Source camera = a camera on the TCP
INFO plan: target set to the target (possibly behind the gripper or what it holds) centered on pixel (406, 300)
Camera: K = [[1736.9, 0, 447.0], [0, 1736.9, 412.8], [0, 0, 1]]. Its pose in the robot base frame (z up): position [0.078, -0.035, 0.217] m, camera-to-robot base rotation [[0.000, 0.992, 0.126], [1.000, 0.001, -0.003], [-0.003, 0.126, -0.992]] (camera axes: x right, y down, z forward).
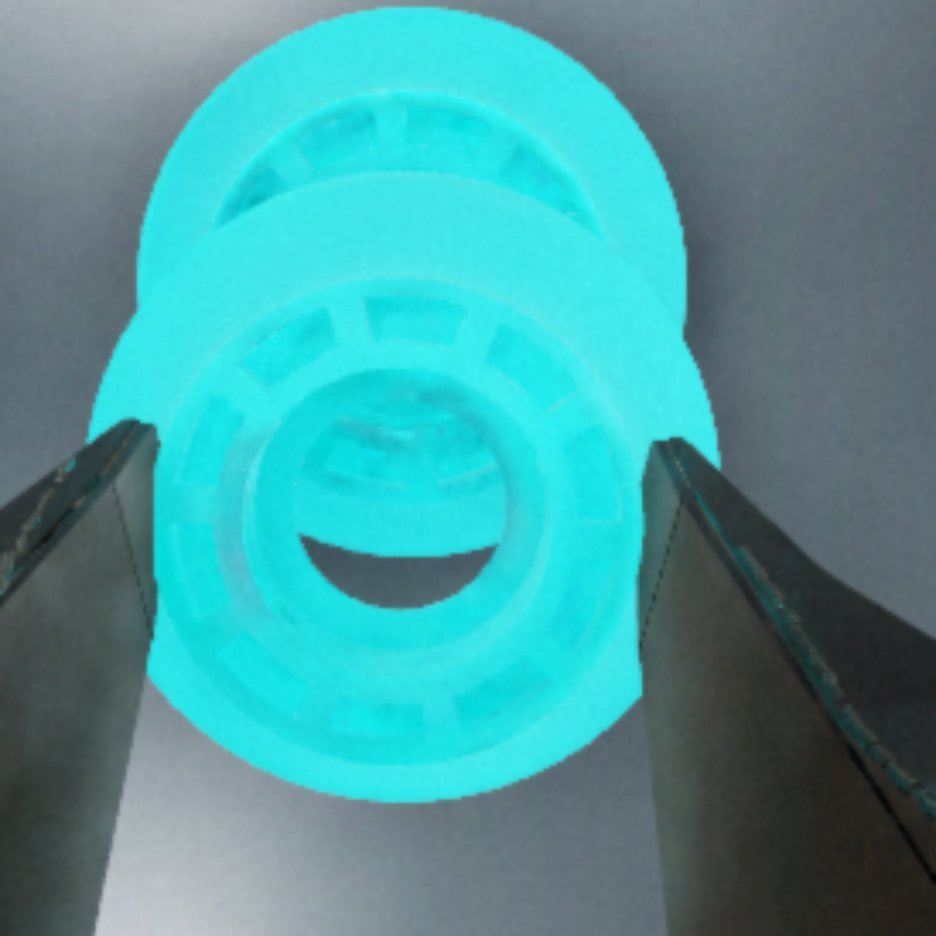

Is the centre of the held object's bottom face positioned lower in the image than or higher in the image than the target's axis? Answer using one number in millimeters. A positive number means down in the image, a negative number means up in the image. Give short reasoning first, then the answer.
Leading end at (402,488), target at (406,300)
Gap along the axis ≈ 4.2 mm
Pushed straight on, it lands at (404,482)
Its miss has a component of 181.4 px down in the image
Scale that way ≈ 9.82 px/mm
Offset = 181.4 / 9.82 = 18.5 mm
So: 18.5
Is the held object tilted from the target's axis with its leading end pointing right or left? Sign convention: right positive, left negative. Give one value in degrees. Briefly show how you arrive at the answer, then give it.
Leading end at (402,488)
20 mm back along its center line: (397,516)
If it were straight, that would be at (396,527)
The difference has a component of 1.3 px right
At about 11.36 px/mm, that's 1.3 / 11.36 = 0.1 mm
Its back end leans asin(0.1 / 20) = 0° that way
So: 0
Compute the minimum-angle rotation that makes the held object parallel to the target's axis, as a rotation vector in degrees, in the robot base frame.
[0, 3, 0]
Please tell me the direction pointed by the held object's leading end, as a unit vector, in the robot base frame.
[0.05, -0.01, -1.00]
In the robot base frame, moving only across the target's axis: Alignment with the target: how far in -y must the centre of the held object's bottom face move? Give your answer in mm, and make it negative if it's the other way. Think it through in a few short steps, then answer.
Move right ≈ 0.3 mm, along [0.00, 1.00, 0.00]
Move down in the image ≈ -18.5 mm, along [1.00, 0.00, 0.00]
y: 0.3 × 1.0 + -18.5 × 0.0 = 0.3 mm
So: -0.3
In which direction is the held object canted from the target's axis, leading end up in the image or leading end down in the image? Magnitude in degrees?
3° down
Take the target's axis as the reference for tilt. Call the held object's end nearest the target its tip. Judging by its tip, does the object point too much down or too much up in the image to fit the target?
down
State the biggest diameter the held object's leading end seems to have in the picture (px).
631
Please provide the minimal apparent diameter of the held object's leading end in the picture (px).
622
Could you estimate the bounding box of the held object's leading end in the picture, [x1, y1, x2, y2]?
[87, 171, 717, 797]
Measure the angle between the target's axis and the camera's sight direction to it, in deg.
4
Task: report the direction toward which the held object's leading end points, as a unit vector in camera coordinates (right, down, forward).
[0.00, -0.08, 1.00]
